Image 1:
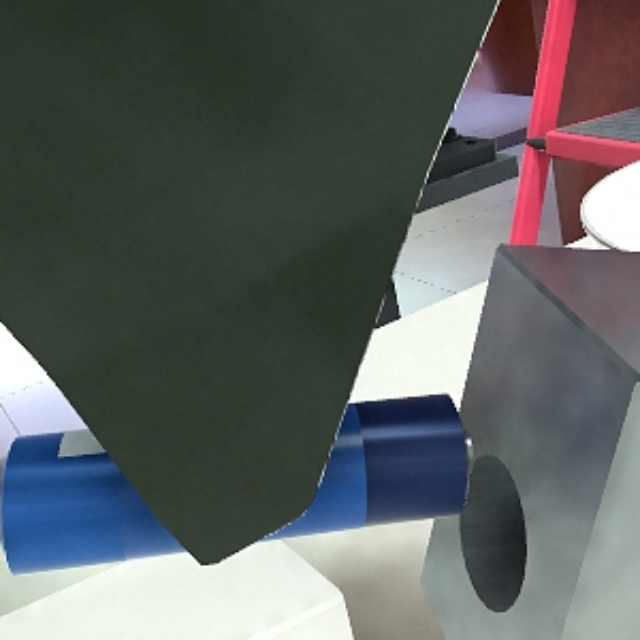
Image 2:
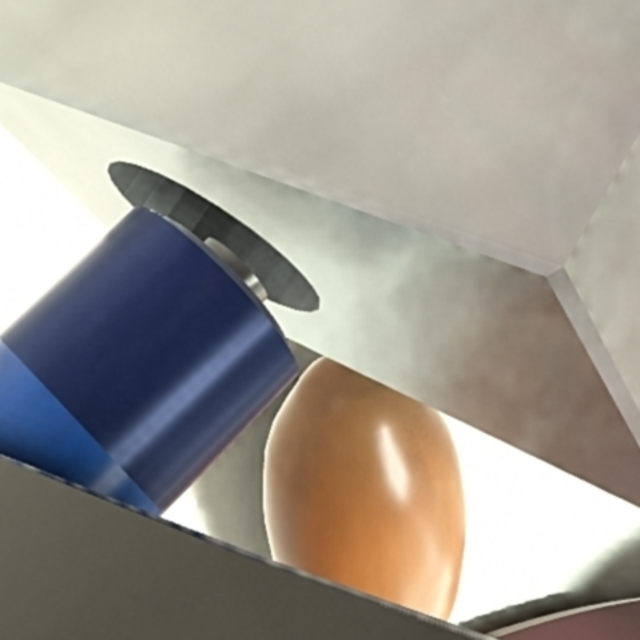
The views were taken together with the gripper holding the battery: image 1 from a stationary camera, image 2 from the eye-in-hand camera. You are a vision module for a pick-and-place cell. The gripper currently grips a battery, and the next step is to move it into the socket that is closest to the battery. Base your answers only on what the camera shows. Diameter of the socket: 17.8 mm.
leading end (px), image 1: [467, 451]
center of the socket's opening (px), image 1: [490, 531]
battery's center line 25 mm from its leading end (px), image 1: [253, 476]
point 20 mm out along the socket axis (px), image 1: [327, 547]
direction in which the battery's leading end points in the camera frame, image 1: [0.96, -0.04, 0.26]
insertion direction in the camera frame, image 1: [0.90, 0.06, 0.42]
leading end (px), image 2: [237, 268]
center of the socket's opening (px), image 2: [211, 238]
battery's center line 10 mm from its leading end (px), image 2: [119, 384]
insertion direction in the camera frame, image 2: [0.55, -0.79, 0.27]
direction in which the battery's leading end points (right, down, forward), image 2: [0.71, -0.66, 0.24]
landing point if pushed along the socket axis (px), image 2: [260, 233]
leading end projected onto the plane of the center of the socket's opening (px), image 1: [487, 450]
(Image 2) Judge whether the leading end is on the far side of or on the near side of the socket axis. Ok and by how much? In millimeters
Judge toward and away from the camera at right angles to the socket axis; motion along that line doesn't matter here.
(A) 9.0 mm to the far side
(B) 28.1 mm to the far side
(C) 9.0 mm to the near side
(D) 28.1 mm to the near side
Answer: C
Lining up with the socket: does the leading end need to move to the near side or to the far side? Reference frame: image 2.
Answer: far side
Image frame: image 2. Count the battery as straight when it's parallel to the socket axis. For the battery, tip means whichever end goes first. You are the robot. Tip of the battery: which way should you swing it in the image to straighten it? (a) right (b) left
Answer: b
